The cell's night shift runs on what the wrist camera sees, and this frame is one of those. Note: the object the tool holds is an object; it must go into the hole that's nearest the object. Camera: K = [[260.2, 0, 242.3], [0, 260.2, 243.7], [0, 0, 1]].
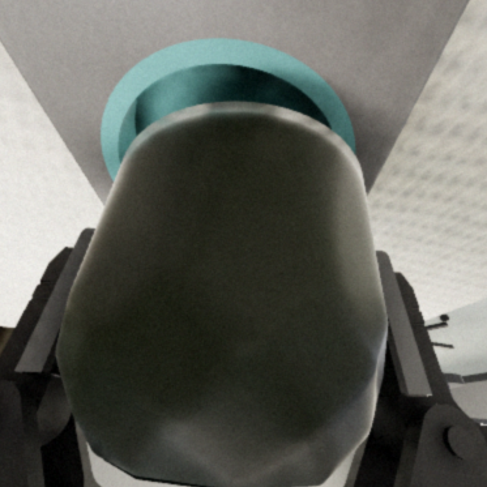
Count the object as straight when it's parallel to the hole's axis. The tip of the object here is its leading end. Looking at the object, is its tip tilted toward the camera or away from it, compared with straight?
toward
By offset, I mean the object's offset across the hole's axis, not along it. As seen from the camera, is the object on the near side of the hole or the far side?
near
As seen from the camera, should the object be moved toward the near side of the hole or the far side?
far
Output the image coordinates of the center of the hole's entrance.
(228, 183)
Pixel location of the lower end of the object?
(241, 210)
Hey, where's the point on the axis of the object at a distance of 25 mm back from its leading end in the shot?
(235, 278)
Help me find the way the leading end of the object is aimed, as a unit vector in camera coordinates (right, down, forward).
[0.07, -0.86, 0.50]
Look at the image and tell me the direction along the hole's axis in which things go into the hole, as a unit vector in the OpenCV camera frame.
[0.05, -0.81, 0.58]
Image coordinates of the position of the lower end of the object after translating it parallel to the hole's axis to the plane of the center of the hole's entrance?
(243, 182)
